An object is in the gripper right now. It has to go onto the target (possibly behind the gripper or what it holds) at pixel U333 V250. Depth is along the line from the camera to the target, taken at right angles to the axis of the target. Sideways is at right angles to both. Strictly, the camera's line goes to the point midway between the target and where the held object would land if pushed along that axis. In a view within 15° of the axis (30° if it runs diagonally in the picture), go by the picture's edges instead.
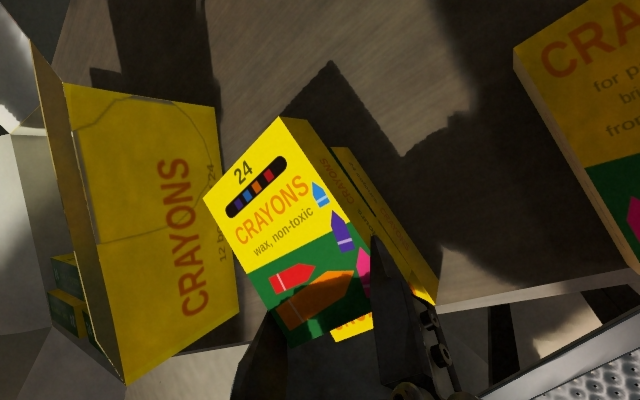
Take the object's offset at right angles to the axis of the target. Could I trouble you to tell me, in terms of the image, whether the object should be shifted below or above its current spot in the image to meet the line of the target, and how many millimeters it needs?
Below, 19 mm
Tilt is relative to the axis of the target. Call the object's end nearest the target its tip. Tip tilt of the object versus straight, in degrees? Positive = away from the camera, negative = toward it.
+5°
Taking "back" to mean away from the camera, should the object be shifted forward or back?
forward
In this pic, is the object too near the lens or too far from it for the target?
Too far
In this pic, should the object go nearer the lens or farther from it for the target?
Nearer
